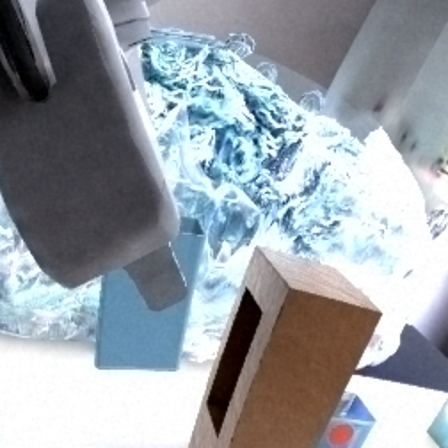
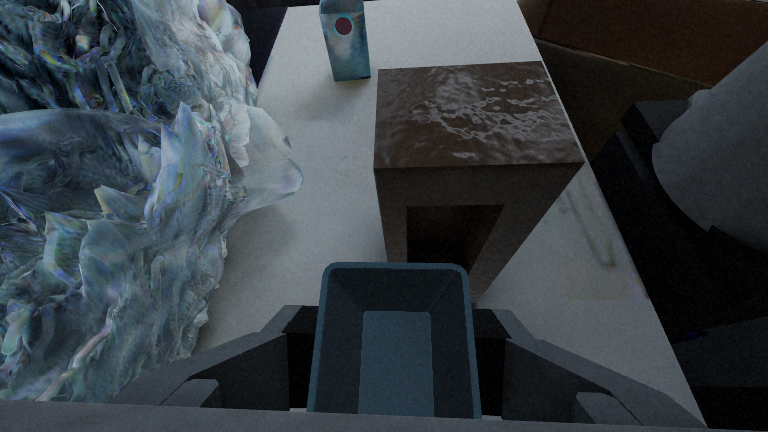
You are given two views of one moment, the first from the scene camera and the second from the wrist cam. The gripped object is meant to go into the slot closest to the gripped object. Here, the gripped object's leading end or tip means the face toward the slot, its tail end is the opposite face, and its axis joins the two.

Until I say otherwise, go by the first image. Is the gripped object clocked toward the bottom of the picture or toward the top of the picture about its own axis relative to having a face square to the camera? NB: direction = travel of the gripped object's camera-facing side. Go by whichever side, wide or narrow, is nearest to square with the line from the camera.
down

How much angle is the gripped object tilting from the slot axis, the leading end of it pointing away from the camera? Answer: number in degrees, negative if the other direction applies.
-3.1

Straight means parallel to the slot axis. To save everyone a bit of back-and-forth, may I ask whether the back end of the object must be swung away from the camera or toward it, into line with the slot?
Toward

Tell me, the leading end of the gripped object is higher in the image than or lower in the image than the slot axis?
higher

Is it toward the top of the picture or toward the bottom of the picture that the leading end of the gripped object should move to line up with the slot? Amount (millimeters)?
28.6 mm down

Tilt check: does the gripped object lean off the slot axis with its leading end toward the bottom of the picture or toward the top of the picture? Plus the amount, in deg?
4.8 degrees up

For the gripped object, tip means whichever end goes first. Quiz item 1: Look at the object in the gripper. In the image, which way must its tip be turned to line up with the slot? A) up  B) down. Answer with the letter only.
B

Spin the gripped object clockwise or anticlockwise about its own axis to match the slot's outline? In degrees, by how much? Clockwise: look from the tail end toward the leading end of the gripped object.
1.4 degrees anticlockwise

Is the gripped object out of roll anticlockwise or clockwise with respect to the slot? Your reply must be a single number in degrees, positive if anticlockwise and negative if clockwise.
-1.4

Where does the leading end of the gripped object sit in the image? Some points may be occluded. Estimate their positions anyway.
[188, 295]

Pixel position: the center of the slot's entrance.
[230, 363]

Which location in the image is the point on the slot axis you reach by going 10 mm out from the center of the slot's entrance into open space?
[210, 360]

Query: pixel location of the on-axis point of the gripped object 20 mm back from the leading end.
[146, 292]

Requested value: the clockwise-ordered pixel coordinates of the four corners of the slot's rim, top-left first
[246, 285], [263, 312], [217, 440], [206, 403]

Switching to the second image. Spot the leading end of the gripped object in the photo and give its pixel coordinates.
[396, 293]

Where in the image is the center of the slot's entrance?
[443, 250]

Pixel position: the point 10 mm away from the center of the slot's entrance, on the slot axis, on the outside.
[446, 273]

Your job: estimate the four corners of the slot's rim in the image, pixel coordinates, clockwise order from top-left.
[406, 206], [505, 204], [467, 277], [406, 277]

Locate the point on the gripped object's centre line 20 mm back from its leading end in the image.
[395, 364]

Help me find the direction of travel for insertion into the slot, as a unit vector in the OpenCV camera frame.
[0.02, -0.86, 0.51]

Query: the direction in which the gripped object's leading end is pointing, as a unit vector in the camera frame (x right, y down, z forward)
[0.03, -0.90, 0.43]

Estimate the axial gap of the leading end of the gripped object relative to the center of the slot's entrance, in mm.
24.7

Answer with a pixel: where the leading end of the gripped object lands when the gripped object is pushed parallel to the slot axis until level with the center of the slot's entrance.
[396, 224]

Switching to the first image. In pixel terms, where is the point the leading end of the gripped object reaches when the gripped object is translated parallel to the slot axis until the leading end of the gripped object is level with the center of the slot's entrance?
[236, 304]
